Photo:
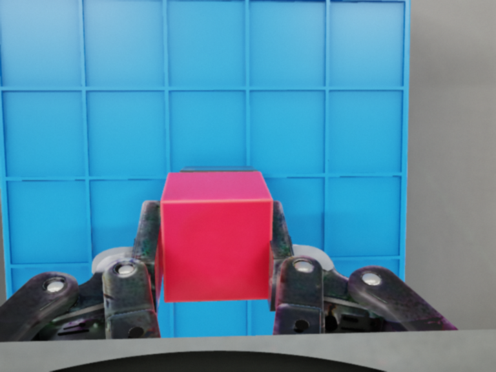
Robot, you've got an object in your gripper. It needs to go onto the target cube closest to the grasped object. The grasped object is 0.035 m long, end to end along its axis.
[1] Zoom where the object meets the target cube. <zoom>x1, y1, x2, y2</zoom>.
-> <zoom>130, 110, 330, 310</zoom>
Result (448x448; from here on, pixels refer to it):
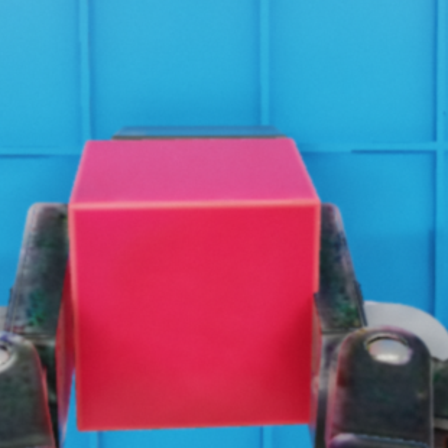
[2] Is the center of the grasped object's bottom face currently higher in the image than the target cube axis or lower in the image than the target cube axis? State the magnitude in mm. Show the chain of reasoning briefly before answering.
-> Leading end at (191, 236), target cube at (200, 223)
Gap along the axis ≈ 29.6 mm
Pushed straight on, it lands at (191, 213)
Its miss has a component of 9.3 px up in the image
Scale that way ≈ 4.98 px/mm
Offset = 9.3 / 4.98 = 1.9 mm
Answer: 1.9 mm higher
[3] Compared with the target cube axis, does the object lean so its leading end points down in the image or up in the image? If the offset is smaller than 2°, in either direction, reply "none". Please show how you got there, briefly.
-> Leading end at (191, 236)
30 mm back along its center line: (195, 305)
If it were straight, that would be at (190, 268)
The difference has a component of 37.6 px down in the image
At about 6.75 px/mm, that's 37.6 / 6.75 = 5.6 mm
Its tail end leans asin(5.6 / 30) = 11° that way, so its leading end points up in the image
Answer: Up
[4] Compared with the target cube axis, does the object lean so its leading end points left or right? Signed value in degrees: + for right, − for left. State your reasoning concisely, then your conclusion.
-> Leading end at (191, 236)
30 mm back along its center line: (195, 305)
If it were straight, that would be at (190, 268)
The difference has a component of 4.7 px right
At about 6.87 px/mm, that's 4.7 / 6.87 = 0.7 mm
Its tail end leans asin(0.7 / 30) = 1° that way, so its leading end points left
Answer: -1
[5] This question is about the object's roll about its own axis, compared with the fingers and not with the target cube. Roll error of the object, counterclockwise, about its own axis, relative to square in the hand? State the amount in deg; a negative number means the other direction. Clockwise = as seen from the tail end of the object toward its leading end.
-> 0
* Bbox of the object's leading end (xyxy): [85, 137, 293, 332]
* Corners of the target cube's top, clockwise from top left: (109, 135), (288, 133), (288, 308), (112, 311)
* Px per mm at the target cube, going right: 5.0
